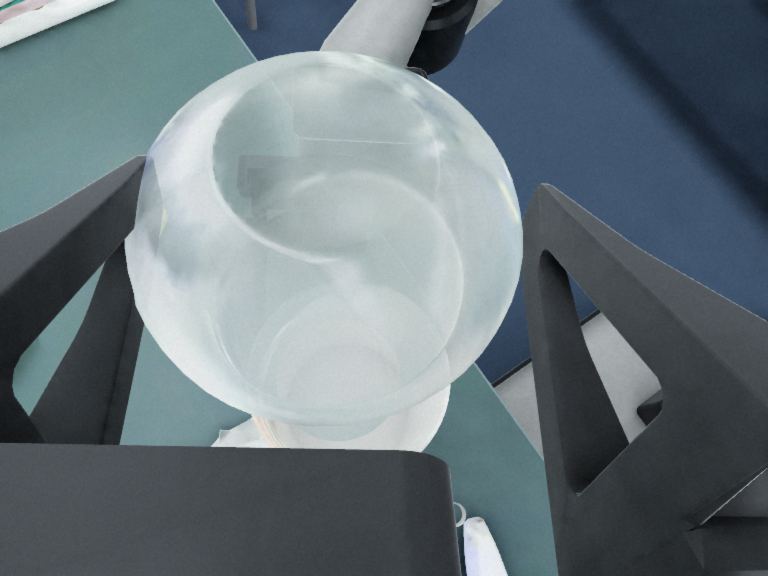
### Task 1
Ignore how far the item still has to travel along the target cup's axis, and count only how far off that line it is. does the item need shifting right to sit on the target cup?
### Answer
yes
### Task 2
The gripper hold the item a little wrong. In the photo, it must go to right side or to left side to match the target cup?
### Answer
Right side
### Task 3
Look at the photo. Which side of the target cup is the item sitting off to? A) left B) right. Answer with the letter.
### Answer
A
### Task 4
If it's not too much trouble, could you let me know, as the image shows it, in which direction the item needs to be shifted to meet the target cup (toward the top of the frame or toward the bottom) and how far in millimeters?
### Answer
Toward the top of the frame, 1.7 mm
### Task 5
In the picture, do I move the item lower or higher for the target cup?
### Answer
Move it higher in the picture.
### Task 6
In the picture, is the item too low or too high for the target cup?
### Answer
It's too low in the picture.
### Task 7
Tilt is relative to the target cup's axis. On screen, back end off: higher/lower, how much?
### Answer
Higher, 5°
